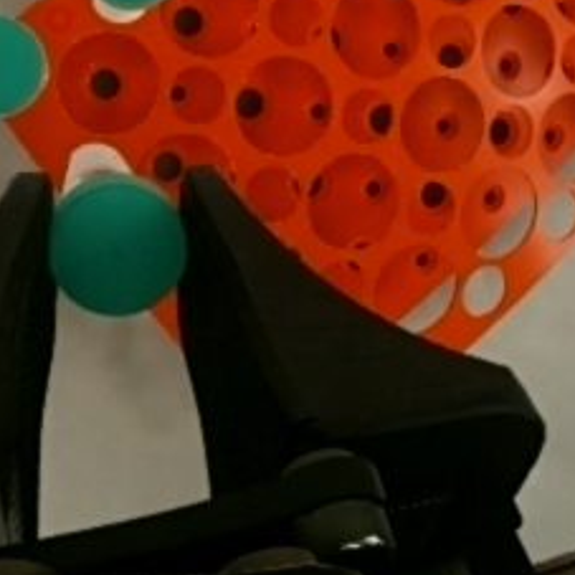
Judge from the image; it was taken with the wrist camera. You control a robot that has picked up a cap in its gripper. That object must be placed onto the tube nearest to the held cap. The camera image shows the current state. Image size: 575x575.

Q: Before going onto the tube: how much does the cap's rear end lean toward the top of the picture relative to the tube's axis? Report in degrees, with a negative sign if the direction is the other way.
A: 0
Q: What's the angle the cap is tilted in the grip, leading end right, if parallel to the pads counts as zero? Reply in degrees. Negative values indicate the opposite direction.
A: 0
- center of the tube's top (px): [102, 207]
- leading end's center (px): [116, 238]
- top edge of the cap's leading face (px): [116, 171]
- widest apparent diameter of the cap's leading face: 135 px
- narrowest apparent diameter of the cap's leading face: 128 px
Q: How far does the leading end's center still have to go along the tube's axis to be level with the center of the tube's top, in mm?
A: Can't tell exactly when looking along the axis: about 26 to 42 mm. A side view would help.
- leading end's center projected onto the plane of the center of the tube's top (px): [111, 207]
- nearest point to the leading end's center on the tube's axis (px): [105, 237]
